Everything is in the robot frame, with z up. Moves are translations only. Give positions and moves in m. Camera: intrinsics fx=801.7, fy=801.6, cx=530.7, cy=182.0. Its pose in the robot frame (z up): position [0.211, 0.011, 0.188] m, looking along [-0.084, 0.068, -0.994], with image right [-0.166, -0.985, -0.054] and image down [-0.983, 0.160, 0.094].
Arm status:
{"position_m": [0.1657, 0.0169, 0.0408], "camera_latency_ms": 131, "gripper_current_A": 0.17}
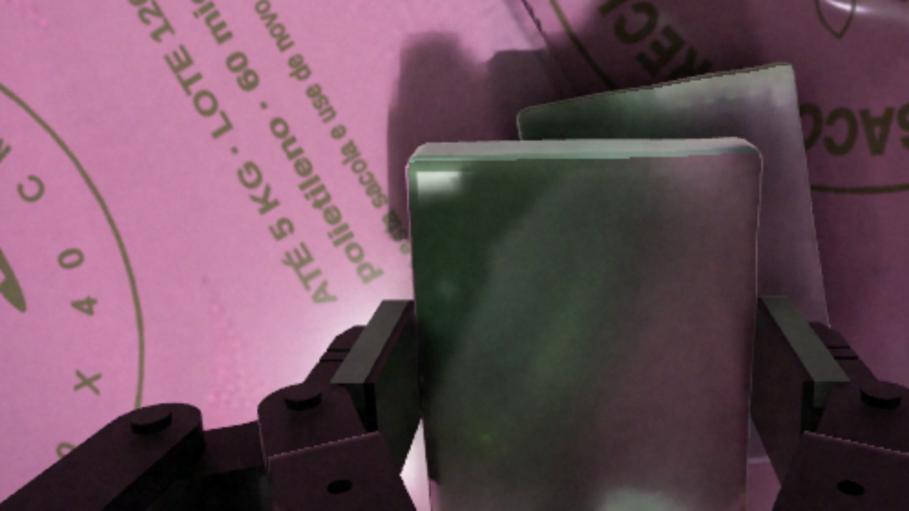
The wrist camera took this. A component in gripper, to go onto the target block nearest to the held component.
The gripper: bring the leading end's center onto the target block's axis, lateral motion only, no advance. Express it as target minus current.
[0.0024, -0.0209, 0.0000]
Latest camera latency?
131 ms
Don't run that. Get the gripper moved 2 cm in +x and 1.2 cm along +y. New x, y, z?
[0.1857, 0.0289, 0.0408]
